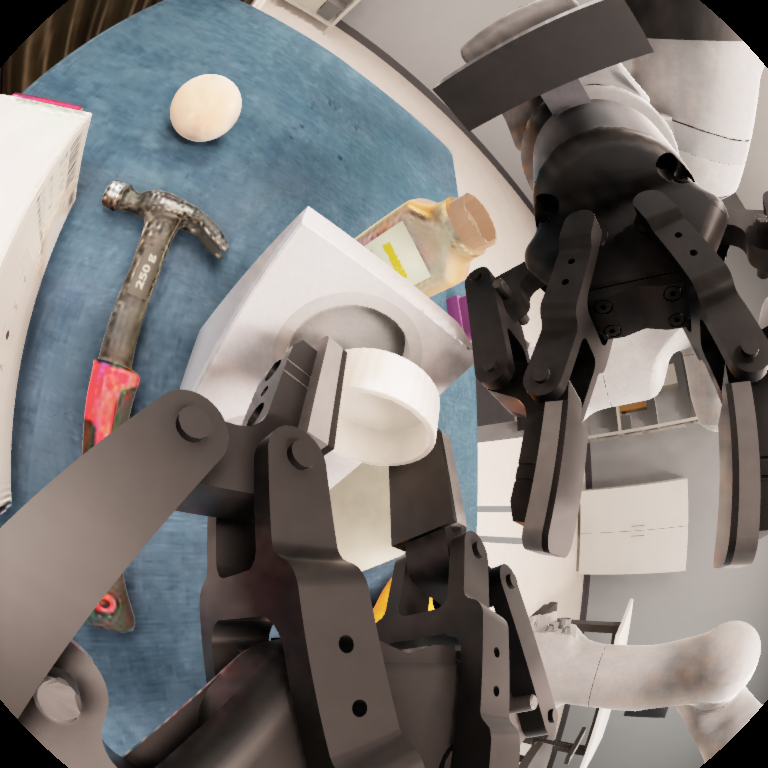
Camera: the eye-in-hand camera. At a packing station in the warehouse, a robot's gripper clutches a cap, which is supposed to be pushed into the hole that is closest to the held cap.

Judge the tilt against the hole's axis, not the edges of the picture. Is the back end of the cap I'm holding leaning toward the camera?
No.
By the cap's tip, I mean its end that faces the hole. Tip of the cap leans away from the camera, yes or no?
No
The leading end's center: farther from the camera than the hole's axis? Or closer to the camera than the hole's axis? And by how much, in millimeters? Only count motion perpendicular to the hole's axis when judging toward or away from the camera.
Farther, 1.6 mm
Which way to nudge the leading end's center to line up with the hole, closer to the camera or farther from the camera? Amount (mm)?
Closer, 1.6 mm
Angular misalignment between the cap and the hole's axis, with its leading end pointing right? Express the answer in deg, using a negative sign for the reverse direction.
20
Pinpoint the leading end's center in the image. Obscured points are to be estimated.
(377, 392)
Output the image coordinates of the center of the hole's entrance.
(348, 362)
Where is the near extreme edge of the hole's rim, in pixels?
(339, 305)
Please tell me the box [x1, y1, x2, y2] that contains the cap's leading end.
[317, 345, 440, 428]
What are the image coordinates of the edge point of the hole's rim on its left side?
(287, 371)
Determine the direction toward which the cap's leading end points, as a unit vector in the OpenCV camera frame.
[0.20, -0.74, 0.64]
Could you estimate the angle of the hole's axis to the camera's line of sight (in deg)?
35 degrees
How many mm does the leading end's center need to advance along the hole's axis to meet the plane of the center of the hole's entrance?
16.7 mm
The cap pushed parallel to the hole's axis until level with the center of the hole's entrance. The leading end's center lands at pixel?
(371, 362)
